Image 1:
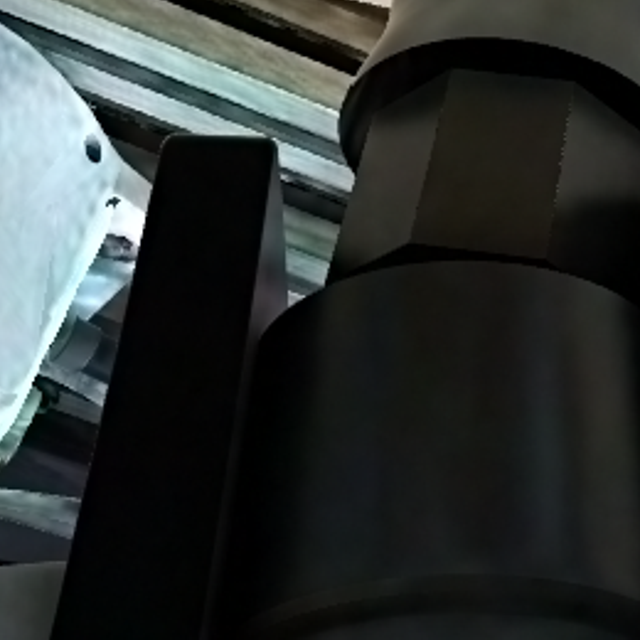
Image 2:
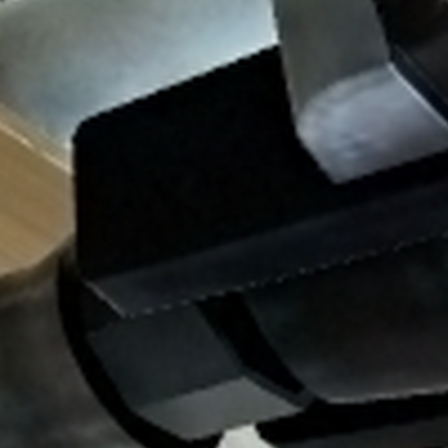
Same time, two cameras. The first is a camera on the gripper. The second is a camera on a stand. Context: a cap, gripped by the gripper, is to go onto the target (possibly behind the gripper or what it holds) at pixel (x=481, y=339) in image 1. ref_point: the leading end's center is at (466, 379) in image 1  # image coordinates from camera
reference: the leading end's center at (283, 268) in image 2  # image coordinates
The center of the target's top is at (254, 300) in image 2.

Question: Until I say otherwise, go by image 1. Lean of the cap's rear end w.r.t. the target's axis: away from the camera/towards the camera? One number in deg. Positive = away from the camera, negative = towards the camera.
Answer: -1
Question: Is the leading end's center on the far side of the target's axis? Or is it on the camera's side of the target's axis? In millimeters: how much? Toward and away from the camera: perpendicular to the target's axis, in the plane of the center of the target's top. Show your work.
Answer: Image 1: leading end at (466, 379), target at (481, 339)
Image 2: leading end at (283, 268), target at (254, 300)
Let g be the gap along the axis, d the offset away from image 1's camera, and s the offset to the right in image 1
s ≈ -0.5 mm
In image 1 it looks 2.5 mm out along the axis: 0.87 g + 0.48 d = 2.5
In image 2 it looks 4.1 mm out along the axis: 0.87 g - 0.33 d + 0.36 s = 4.1
Solving: g = 4.1 mm, d = -2.2 mm
=> 2.2 mm to the camera's side
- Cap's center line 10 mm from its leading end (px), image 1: (462, 540)
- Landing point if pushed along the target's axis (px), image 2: (249, 280)
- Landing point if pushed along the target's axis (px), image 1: (477, 321)
